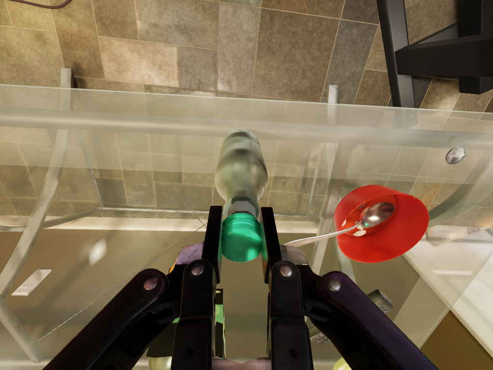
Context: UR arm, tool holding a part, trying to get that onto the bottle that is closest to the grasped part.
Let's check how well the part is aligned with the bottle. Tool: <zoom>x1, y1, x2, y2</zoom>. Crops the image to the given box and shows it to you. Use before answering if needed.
<zoom>170, 180, 270, 280</zoom>
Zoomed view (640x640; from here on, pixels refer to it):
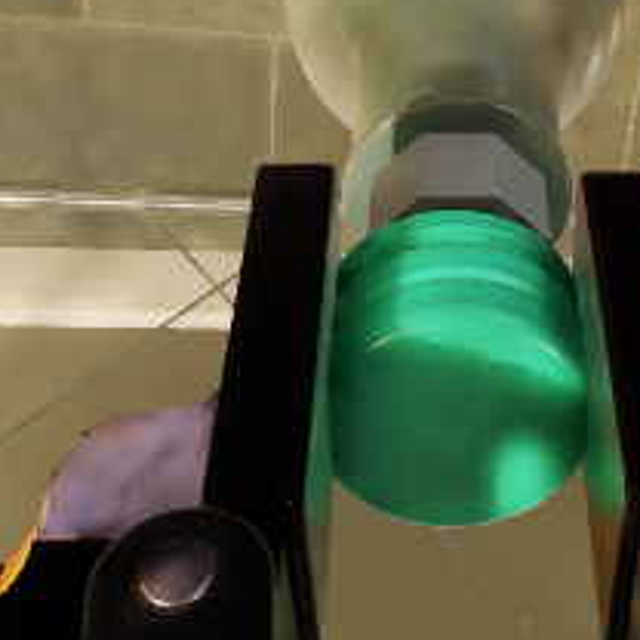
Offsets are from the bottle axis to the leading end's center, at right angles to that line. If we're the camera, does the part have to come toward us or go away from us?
away from us
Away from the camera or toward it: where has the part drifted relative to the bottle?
Toward it
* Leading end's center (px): (451, 316)
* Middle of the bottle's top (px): (458, 273)
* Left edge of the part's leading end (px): (319, 319)
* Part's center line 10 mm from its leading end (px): (453, 387)
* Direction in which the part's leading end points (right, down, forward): [-0.05, -0.47, 0.88]
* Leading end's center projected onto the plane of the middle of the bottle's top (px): (451, 260)
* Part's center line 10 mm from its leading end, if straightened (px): (451, 386)
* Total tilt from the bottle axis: 1 deg
